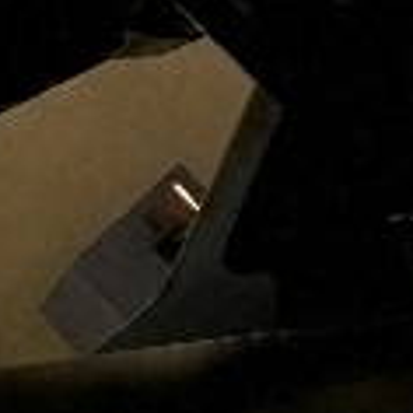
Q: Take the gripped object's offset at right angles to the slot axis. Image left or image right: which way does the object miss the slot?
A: Image left
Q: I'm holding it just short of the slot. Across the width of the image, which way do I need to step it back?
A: To the right.
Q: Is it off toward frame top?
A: Yes
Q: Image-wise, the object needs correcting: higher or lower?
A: Lower
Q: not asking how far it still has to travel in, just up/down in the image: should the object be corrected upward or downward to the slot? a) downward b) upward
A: a
